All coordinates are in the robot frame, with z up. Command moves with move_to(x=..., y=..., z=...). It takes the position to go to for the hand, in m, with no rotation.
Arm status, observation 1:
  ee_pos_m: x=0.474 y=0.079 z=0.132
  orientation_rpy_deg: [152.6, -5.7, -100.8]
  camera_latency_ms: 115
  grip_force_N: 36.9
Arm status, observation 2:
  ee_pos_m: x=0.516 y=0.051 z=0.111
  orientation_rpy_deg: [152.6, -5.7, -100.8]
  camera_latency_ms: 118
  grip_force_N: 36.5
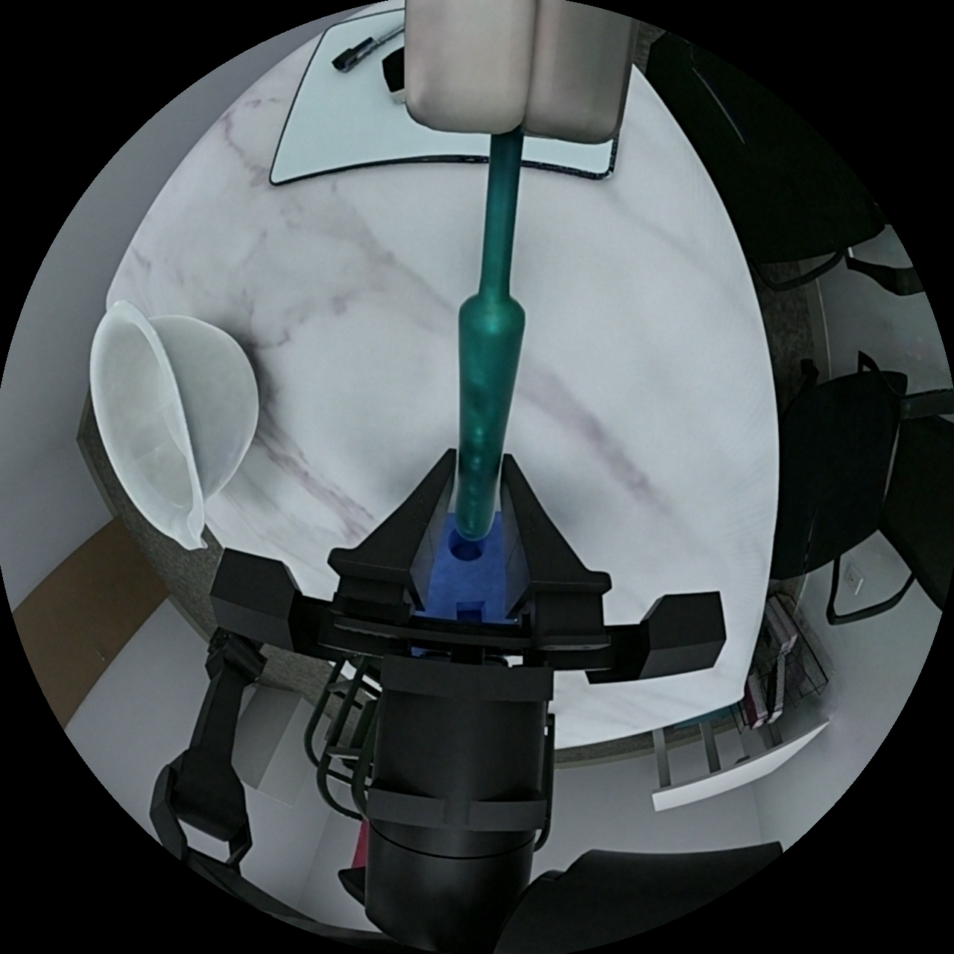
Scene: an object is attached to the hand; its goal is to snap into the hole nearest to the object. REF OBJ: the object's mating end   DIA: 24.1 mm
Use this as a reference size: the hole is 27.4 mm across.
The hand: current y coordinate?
0.051 m

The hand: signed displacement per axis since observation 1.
x=0.042 y=-0.028 z=-0.021

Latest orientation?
[152.6, -5.7, -100.8]

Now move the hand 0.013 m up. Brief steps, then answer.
Now at x=0.516 y=0.051 z=0.111
Move by x=0.000 y=0.000 z=0.013
x: 0.516 + 0.000 = 0.516
y: 0.051 + 0.000 = 0.051
z: 0.111 + 0.013 = 0.124
=> move_to(x=0.516, y=0.051, z=0.124)
